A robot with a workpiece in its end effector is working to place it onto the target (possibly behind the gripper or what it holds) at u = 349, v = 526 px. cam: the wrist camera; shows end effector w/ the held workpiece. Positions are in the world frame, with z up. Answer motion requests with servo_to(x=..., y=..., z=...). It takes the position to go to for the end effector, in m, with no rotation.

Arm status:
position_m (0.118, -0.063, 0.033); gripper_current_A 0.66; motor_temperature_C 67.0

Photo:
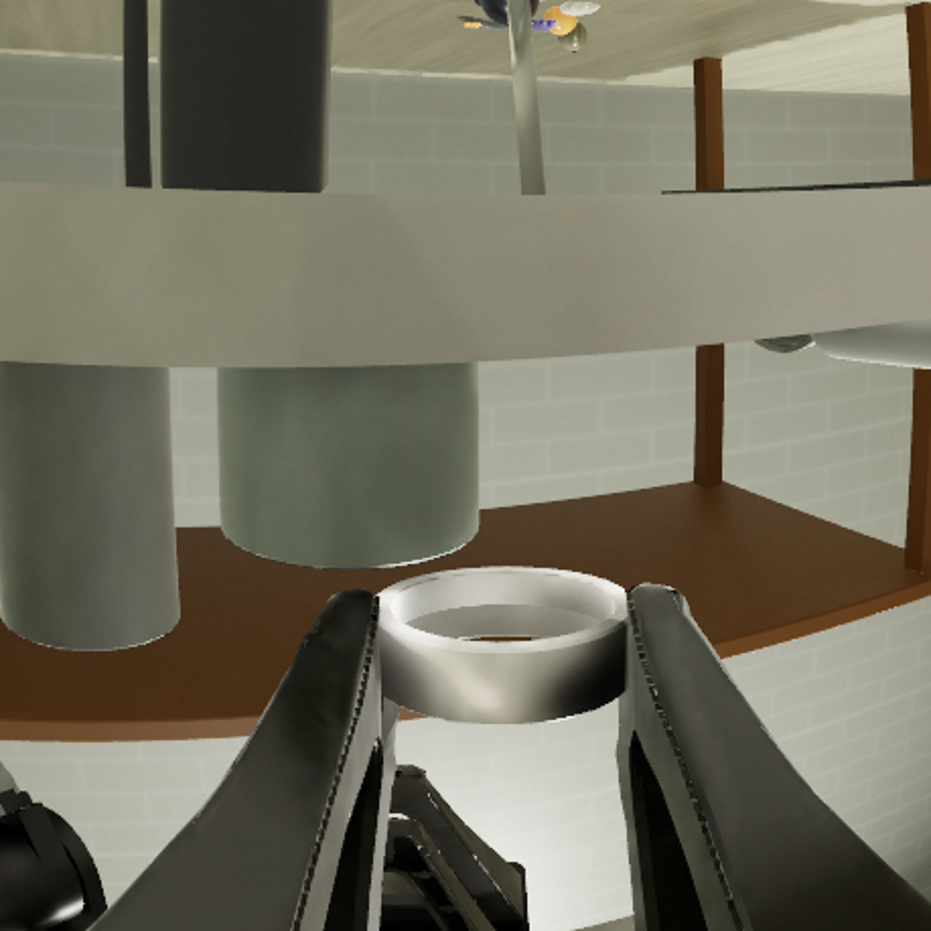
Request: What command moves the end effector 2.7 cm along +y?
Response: servo_to(x=0.118, y=-0.036, z=0.033)
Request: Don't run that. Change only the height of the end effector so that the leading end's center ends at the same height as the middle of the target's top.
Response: servo_to(x=0.118, y=-0.063, z=0.026)
